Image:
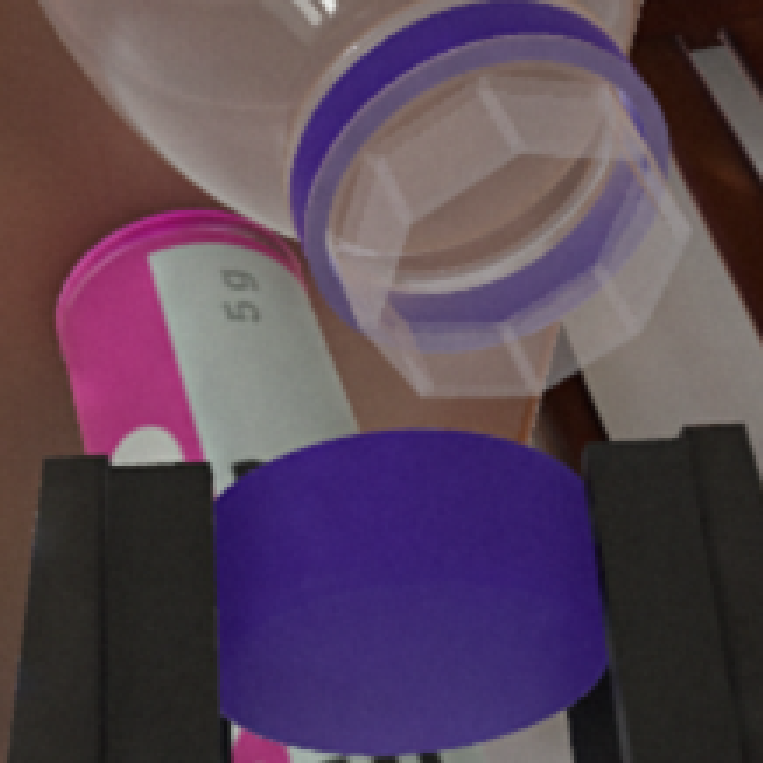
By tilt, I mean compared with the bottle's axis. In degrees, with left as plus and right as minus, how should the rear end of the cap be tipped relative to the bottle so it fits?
-13.5°

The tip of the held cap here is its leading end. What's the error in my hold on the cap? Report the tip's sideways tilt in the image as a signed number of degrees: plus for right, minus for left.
13.5°

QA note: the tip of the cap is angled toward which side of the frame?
Right

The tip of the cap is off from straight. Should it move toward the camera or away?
away

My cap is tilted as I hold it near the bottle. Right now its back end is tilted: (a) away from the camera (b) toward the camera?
a

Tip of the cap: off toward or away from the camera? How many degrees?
Toward, 3.9°

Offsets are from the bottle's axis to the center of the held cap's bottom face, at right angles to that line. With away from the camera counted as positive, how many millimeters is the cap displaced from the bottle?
10.9 mm

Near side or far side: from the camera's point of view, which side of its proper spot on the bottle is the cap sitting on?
Far side

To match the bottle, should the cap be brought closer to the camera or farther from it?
Closer

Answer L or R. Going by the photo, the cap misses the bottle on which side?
L

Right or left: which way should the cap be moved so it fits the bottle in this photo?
right

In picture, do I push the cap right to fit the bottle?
Yes
